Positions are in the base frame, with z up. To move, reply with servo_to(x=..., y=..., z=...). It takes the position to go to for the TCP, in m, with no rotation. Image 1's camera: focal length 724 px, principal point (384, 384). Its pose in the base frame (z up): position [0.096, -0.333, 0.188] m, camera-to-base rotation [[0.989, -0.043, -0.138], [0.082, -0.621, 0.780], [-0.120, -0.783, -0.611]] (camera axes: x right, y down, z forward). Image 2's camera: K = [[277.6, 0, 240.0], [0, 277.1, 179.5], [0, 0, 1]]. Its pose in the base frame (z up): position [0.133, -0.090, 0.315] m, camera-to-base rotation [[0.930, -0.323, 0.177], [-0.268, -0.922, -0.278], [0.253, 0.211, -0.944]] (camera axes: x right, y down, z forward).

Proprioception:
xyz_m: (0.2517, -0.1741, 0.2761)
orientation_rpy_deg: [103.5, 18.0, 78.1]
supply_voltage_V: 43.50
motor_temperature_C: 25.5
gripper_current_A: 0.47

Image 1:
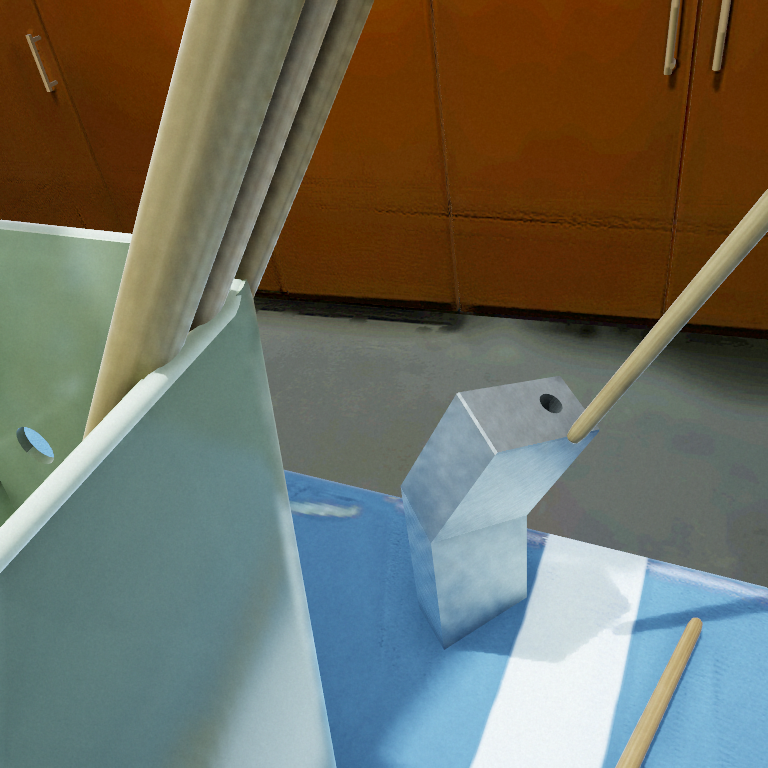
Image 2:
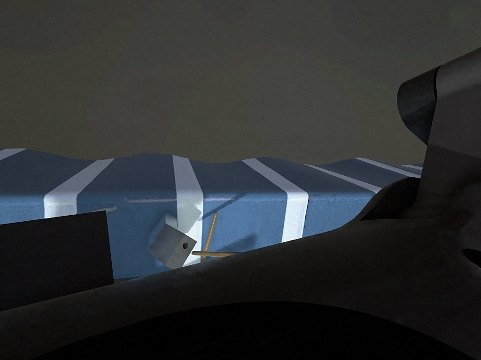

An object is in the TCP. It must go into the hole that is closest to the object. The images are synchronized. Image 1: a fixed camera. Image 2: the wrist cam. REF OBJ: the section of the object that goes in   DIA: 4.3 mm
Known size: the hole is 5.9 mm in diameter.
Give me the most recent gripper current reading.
0.47 A
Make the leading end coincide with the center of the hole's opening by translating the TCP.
servo_to(x=0.2483, y=-0.1637, z=0.2784)
